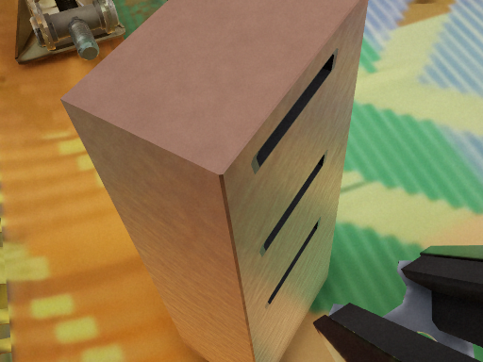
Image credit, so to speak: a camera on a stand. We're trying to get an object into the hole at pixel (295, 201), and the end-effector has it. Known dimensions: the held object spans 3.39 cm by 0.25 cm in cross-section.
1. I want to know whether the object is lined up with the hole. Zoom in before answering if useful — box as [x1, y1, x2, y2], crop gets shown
[210, 102, 470, 362]
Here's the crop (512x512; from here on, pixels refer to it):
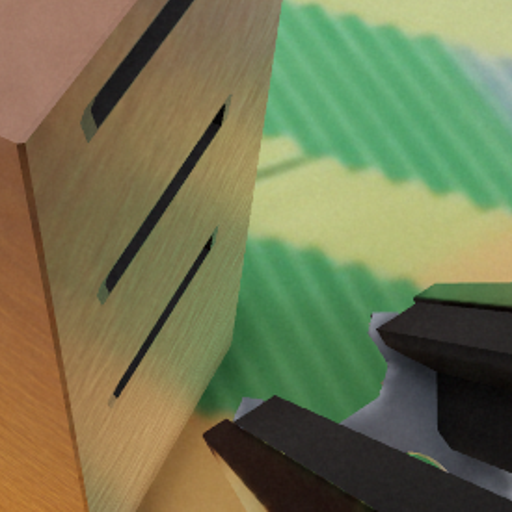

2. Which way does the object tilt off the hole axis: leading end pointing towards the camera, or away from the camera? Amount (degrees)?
0 deg

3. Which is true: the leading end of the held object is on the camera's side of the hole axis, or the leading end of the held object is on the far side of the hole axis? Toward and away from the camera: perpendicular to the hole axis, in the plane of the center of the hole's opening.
far side

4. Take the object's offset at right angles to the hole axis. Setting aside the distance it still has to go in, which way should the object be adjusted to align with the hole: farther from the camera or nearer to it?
Nearer

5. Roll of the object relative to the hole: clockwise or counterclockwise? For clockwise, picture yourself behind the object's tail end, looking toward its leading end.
counterclockwise

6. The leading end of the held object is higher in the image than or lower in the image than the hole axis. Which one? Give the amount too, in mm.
lower, 13 mm

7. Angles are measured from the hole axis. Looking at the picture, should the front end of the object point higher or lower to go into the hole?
lower

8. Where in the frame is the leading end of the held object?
(307, 355)

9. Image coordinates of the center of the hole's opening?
(168, 195)

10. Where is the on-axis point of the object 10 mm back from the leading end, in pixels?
(348, 412)

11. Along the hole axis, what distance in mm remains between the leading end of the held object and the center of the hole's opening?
27 mm

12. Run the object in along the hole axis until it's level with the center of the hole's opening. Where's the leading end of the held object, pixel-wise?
(151, 276)

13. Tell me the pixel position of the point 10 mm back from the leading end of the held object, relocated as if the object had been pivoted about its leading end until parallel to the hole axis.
(370, 387)
